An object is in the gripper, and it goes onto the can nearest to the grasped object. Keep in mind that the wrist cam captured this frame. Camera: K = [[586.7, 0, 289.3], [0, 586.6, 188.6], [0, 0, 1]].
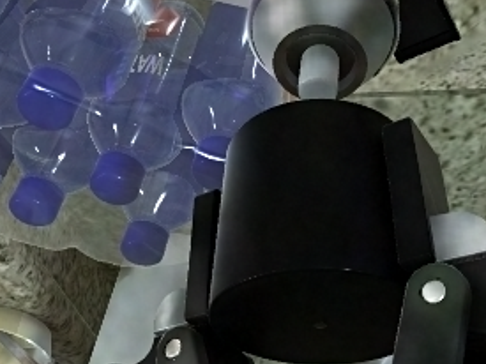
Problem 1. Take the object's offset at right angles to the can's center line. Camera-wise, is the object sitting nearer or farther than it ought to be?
farther

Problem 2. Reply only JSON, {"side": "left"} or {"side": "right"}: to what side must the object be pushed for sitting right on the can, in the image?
{"side": "left"}

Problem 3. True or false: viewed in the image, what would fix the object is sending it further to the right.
False

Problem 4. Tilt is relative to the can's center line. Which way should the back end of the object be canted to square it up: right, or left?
It should be canted left.

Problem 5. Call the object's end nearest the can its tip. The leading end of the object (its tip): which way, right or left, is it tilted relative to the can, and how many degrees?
Left, 3.4°

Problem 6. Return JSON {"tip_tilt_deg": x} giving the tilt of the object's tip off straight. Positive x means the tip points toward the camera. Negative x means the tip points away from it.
{"tip_tilt_deg": 4.4}
